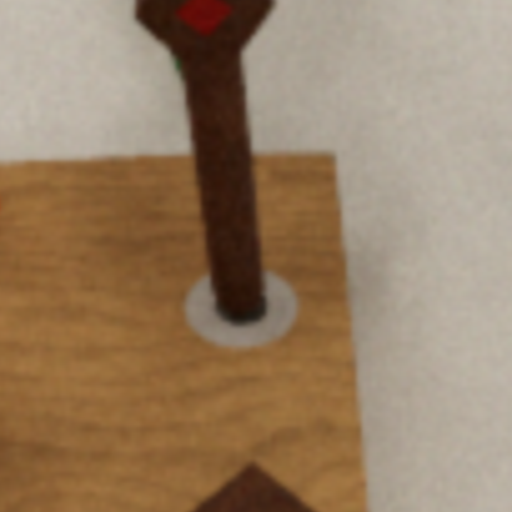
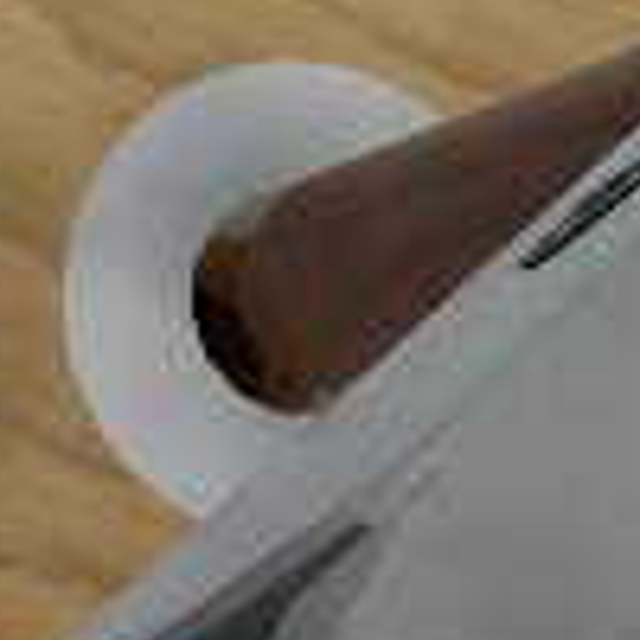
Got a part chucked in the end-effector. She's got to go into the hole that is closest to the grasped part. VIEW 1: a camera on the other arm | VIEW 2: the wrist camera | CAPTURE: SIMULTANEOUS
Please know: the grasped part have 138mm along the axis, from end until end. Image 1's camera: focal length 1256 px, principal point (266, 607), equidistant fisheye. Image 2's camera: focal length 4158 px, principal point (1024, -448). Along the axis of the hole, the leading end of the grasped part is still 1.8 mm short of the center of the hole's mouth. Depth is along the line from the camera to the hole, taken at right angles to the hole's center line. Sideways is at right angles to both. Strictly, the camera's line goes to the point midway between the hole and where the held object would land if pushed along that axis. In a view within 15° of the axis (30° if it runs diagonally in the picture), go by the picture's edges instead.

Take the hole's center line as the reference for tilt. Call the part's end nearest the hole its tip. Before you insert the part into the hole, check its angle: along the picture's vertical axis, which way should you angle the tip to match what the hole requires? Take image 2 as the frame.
Down

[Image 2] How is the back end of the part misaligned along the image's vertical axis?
Tilted down
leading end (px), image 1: (239, 300)
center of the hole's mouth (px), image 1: (241, 305)
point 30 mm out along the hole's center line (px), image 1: (240, 199)
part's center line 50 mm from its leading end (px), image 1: (217, 108)
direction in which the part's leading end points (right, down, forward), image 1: [0.07, 0.53, 0.85]
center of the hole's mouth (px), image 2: (303, 299)
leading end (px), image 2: (323, 291)
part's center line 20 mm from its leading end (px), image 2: (490, 234)
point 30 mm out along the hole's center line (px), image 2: (527, 169)
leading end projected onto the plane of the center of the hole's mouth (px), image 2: (311, 298)
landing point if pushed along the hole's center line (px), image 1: (239, 306)
